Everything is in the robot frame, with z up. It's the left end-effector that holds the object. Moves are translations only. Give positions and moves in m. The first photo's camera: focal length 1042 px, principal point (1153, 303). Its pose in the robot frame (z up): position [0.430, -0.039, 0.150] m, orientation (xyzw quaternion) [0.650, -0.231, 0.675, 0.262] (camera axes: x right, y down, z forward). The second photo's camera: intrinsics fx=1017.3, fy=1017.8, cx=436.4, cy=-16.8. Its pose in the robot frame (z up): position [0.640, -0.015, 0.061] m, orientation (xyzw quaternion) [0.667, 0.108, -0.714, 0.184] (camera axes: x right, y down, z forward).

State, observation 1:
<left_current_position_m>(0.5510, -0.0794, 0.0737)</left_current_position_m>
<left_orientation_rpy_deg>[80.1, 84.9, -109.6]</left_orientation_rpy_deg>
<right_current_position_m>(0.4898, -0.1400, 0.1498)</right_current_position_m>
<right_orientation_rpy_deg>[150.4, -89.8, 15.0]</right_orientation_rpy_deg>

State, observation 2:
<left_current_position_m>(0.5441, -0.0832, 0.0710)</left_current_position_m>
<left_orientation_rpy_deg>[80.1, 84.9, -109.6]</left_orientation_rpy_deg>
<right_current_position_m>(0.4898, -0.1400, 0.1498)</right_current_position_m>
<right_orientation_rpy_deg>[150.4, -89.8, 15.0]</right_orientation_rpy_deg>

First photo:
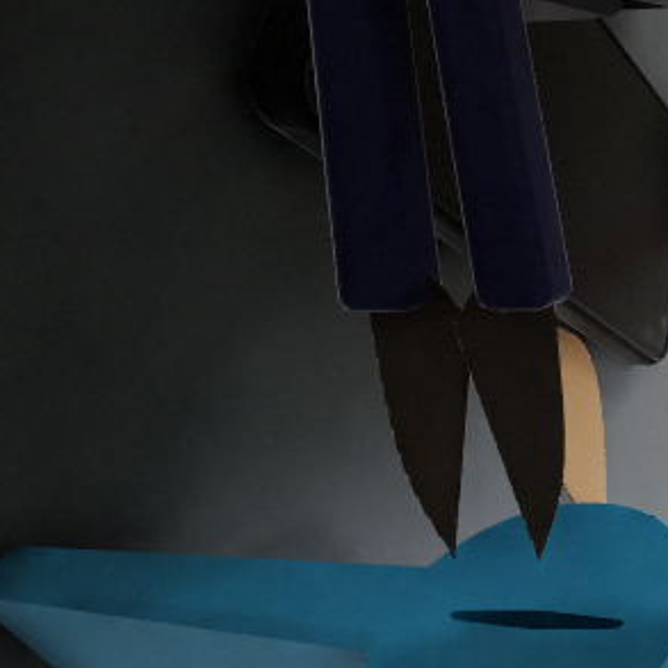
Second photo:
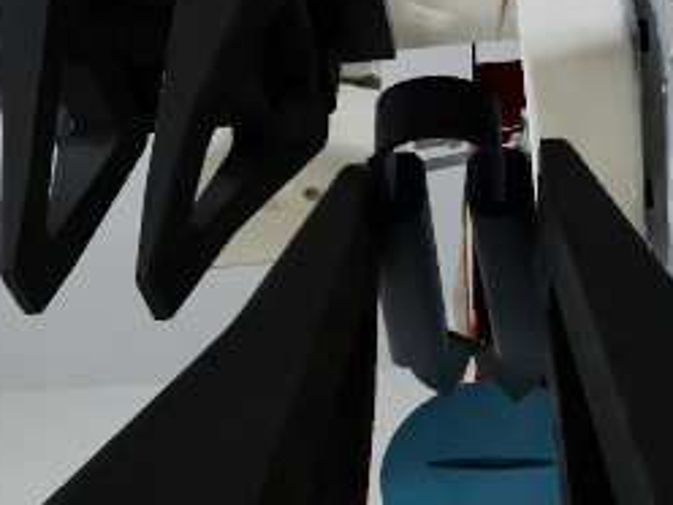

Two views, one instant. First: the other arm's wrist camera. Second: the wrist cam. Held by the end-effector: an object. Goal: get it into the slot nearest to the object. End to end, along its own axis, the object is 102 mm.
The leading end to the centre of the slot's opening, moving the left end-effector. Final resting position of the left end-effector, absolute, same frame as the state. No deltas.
(0.5448, -0.0975, 0.0709)
